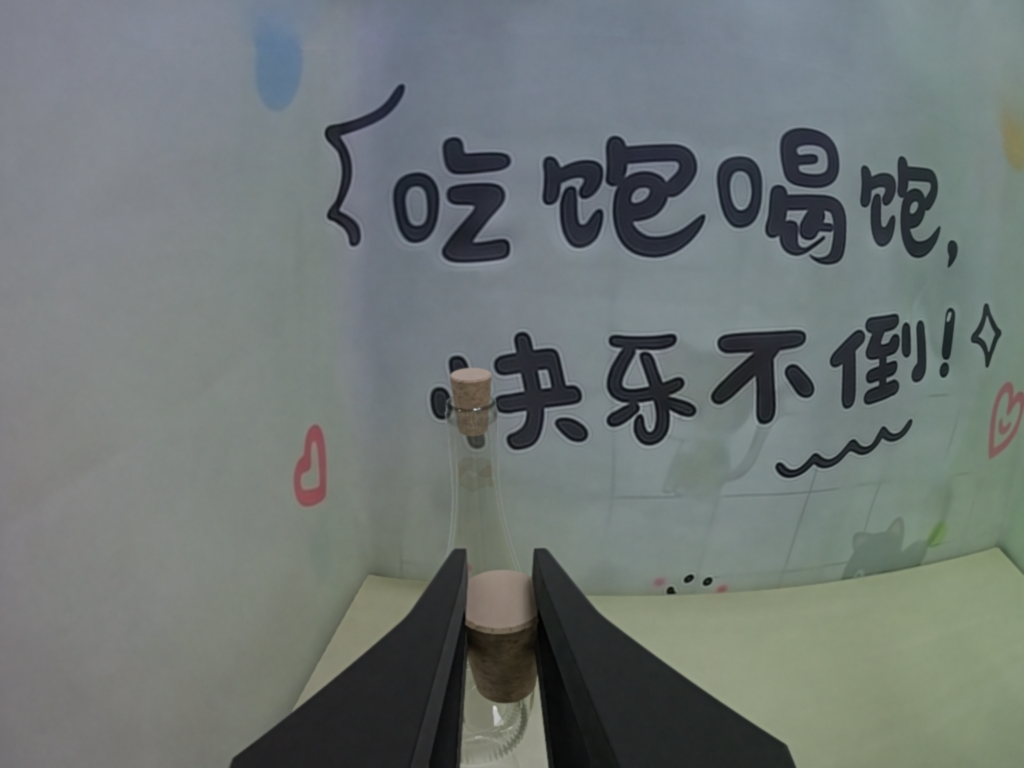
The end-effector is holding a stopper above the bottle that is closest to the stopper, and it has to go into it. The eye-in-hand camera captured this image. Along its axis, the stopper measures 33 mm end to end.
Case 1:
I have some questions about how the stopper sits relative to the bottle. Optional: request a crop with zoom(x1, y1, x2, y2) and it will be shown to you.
zoom(400, 488, 680, 768)
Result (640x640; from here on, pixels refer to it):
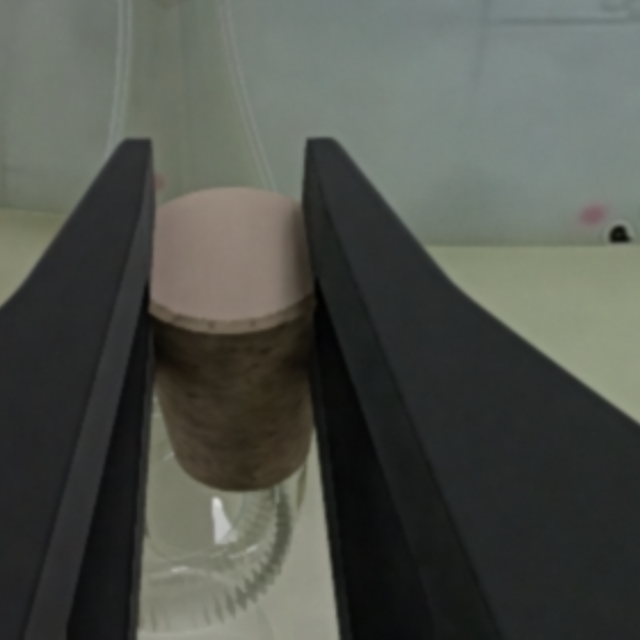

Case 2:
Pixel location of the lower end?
(241, 443)

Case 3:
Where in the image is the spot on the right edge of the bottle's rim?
(251, 473)

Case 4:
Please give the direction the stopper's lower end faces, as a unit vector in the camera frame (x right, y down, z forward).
[0.03, 0.96, 0.26]

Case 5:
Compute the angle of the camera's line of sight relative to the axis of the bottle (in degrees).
32

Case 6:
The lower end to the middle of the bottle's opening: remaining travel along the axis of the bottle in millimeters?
1.4 mm

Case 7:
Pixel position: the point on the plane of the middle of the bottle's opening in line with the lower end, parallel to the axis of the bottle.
(242, 449)

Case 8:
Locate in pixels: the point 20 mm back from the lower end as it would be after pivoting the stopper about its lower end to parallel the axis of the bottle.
(237, 346)

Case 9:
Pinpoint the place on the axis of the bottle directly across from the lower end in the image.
(157, 475)

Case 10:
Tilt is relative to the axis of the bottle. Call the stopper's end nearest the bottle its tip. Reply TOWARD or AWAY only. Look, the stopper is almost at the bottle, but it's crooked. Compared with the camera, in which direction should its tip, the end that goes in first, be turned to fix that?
AWAY

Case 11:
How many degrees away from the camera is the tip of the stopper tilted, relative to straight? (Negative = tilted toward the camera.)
-4°

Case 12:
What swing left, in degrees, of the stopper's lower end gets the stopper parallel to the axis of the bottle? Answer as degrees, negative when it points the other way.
0

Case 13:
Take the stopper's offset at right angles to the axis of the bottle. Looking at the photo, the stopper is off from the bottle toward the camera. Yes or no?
No

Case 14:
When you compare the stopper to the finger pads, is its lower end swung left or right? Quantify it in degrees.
3° right

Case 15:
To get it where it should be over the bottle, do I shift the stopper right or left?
left

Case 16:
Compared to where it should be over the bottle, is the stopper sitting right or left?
right
